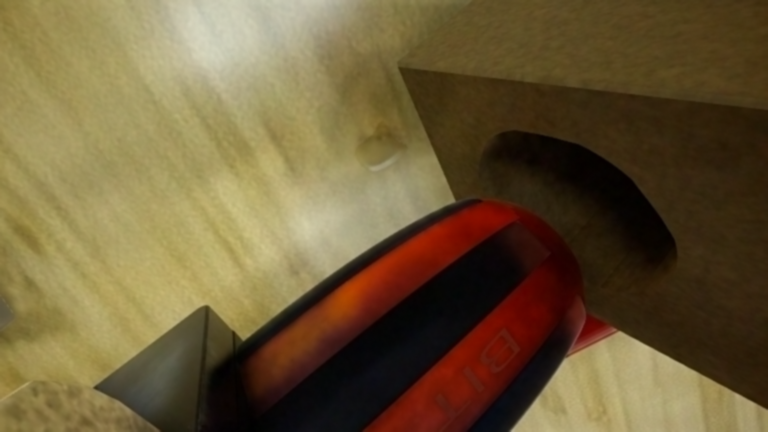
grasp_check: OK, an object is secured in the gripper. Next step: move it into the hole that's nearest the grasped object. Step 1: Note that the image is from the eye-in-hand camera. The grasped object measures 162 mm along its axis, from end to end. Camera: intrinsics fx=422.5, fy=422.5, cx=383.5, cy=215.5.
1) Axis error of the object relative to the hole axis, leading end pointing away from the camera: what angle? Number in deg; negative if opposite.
-4
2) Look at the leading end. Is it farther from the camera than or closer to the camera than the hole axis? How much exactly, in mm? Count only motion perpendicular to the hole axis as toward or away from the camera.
Farther, 0.2 mm
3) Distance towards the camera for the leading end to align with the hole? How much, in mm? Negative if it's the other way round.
0.2
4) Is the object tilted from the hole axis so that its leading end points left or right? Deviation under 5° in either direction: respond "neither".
Right
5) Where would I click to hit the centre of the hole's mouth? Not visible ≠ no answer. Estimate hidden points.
x=561, y=216
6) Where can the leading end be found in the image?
x=540, y=240
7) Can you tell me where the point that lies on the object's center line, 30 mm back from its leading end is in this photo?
x=382, y=378
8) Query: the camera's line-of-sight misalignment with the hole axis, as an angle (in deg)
59°
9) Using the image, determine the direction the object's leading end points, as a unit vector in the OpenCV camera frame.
[0.77, -0.61, 0.16]
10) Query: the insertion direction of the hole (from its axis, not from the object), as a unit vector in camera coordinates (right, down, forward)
[0.70, -0.66, 0.26]
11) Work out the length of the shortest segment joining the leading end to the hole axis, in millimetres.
0.3 mm
